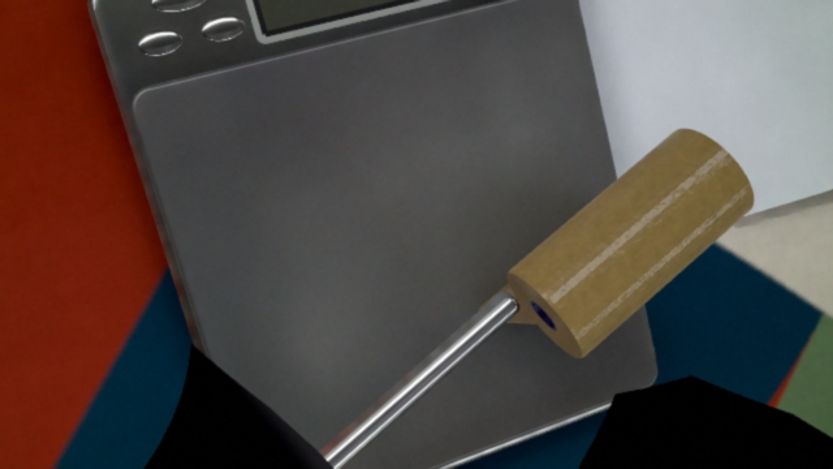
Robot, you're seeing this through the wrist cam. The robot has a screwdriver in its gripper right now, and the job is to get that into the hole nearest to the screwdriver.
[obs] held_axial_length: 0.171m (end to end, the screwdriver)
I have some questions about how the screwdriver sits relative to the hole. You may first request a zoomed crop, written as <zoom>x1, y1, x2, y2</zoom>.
<zoom>400, 250, 610, 460</zoom>
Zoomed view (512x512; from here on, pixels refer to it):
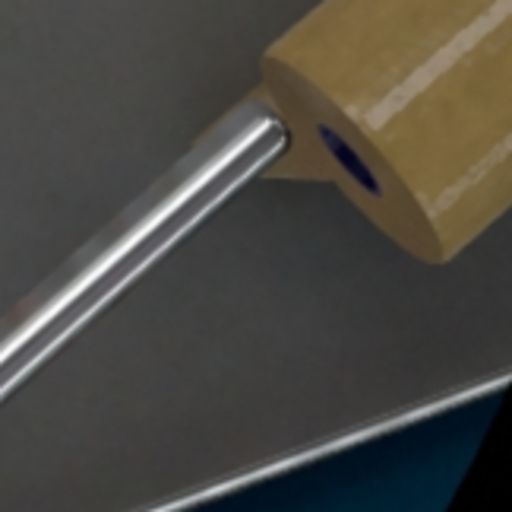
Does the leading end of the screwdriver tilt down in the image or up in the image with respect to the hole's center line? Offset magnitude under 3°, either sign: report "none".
none
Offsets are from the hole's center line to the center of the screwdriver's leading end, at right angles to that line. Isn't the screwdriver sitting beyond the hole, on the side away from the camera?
Yes
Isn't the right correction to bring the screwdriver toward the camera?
Yes
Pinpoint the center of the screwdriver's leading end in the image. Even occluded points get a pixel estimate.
[276, 117]
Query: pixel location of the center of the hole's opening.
[349, 160]
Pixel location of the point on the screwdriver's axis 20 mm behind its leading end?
[55, 314]
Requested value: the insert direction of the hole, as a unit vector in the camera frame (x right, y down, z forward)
[0.77, -0.63, 0.15]
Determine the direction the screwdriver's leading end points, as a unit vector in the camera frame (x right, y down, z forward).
[0.75, -0.64, 0.16]
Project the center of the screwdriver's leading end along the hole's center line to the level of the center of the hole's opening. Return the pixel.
[293, 103]
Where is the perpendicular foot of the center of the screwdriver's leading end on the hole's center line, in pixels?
[332, 174]
